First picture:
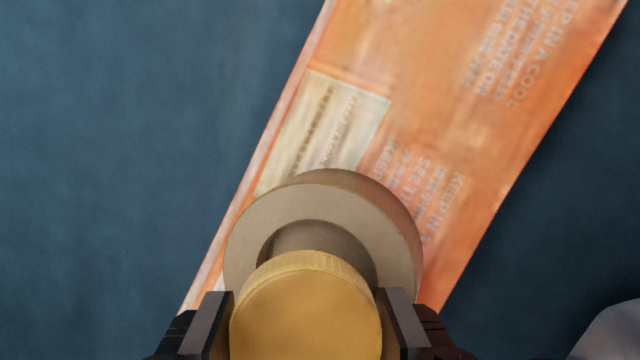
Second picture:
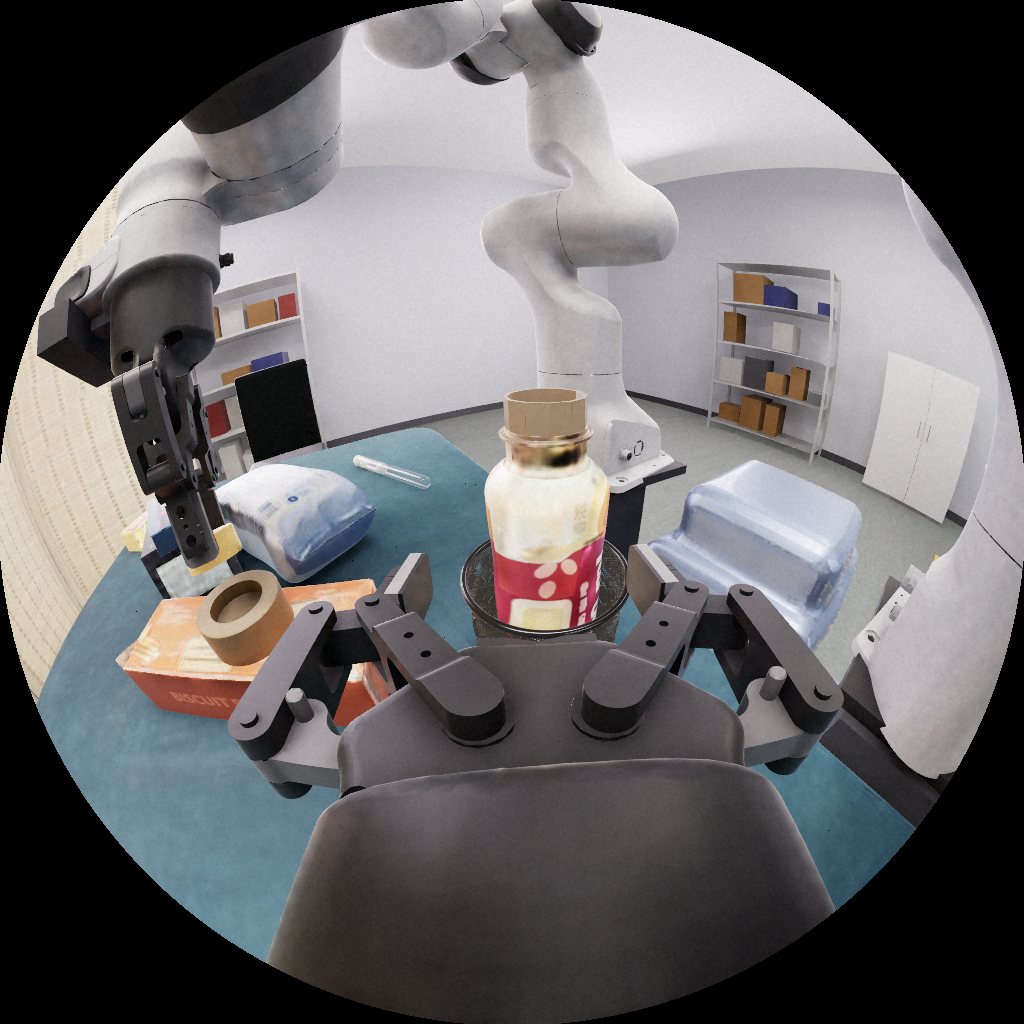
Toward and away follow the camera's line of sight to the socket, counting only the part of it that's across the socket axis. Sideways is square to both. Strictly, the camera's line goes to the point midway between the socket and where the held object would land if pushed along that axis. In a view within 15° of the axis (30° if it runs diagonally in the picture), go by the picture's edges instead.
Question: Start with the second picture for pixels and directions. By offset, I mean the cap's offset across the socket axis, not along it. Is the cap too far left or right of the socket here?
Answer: right

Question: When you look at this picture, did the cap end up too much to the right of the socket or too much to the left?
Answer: right

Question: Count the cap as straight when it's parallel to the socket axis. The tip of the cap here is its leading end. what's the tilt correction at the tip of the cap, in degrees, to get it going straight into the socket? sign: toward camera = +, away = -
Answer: -16.1°

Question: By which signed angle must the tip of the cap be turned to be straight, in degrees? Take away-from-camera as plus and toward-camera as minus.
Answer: +16.1°

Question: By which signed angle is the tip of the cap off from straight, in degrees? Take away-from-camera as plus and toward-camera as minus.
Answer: -16.1°

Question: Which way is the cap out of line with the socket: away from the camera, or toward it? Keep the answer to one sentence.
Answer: It is out of line away from the camera.

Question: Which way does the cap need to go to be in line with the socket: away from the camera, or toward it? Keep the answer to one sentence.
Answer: It needs to go toward the camera.

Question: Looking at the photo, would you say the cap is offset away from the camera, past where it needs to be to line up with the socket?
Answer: Yes
